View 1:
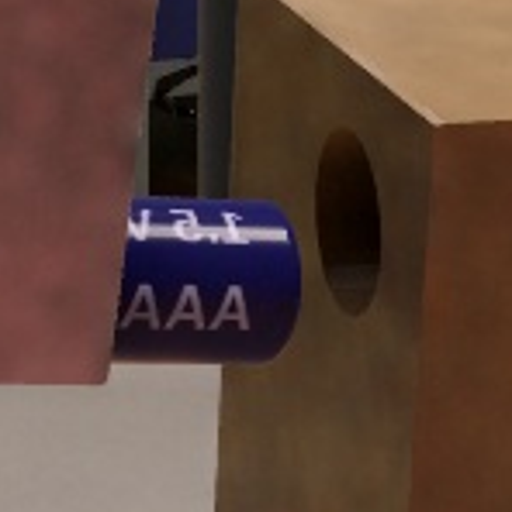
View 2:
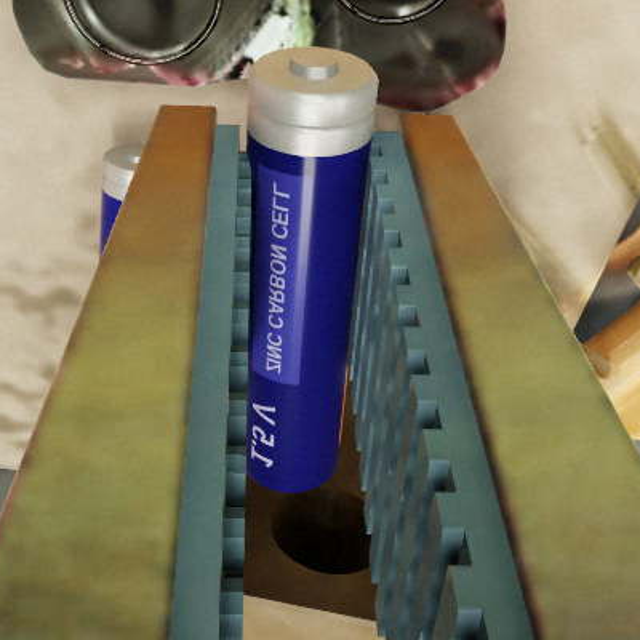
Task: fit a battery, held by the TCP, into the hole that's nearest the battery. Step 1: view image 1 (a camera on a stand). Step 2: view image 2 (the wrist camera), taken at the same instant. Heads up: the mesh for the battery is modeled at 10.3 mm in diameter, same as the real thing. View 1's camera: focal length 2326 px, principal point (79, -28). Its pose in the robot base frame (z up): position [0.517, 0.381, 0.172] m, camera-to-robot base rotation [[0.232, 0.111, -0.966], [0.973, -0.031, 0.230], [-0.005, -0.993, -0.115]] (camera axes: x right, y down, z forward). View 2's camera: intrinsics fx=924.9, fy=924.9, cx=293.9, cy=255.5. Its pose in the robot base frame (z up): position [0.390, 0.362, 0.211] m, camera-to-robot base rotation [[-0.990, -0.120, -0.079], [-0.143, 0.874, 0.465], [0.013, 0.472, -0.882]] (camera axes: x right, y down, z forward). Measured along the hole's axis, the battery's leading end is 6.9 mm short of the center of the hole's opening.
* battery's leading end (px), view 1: (271, 282)
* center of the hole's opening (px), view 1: (346, 221)
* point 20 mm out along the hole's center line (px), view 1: (49, 239)
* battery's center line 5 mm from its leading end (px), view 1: (197, 281)
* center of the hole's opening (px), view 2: (328, 528)
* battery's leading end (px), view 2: (289, 458)
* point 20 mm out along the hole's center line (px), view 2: (361, 375)
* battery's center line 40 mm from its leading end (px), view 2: (311, 109)
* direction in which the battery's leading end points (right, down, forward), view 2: [-0.05, 0.83, 0.56]
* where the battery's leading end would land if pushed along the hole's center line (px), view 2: (280, 507)
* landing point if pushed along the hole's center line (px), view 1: (374, 275)

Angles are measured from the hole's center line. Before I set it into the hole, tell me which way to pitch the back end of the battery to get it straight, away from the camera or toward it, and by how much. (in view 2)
Away from the camera by 6.9°

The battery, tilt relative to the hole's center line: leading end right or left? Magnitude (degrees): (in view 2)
right, 4.5 deg

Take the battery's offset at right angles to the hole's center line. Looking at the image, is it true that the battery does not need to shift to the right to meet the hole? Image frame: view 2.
No

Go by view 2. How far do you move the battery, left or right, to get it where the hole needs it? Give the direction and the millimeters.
6 mm right

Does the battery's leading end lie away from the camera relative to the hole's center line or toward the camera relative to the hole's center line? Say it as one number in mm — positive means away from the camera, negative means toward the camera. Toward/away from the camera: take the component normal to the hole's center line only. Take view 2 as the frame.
2
